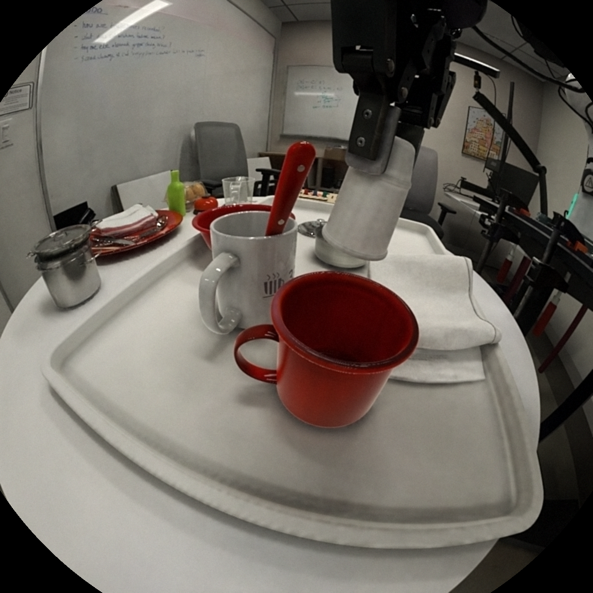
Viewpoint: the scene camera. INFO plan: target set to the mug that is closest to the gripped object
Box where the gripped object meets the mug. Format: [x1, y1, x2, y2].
[150, 120, 500, 470]
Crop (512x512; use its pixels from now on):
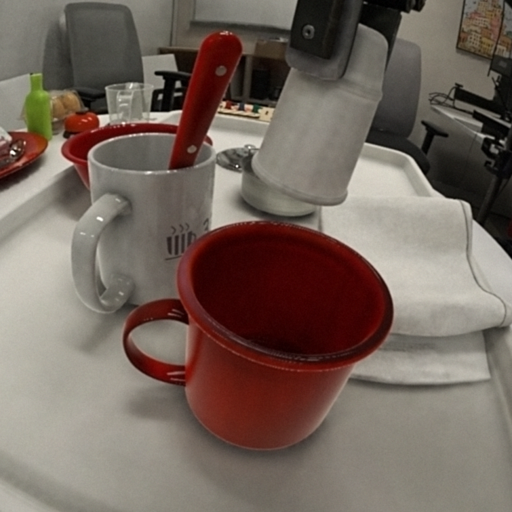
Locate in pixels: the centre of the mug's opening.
(290, 275)
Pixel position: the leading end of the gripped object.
(299, 178)
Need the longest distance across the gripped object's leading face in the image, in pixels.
101 px
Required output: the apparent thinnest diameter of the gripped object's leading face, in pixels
39 px
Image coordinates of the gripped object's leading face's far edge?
(303, 161)
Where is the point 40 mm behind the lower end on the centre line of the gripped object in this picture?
(330, 95)
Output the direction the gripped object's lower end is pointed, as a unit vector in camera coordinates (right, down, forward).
[-0.22, 0.74, 0.63]
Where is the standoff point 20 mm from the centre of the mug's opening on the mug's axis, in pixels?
(301, 233)
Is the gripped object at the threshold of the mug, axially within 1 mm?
no
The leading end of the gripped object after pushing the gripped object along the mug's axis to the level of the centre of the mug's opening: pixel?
(288, 233)
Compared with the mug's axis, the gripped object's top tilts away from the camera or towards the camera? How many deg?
towards, 2°
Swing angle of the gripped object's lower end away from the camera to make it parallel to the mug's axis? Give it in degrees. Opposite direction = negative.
-2
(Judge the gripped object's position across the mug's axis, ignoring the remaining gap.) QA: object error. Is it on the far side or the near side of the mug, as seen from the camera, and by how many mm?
Far side, 34 mm
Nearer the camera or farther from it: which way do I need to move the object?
Nearer the camera.
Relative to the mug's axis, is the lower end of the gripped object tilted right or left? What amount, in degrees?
left, 10°
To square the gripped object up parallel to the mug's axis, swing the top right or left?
left
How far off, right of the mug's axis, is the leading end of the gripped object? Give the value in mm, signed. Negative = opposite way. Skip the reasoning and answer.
-5
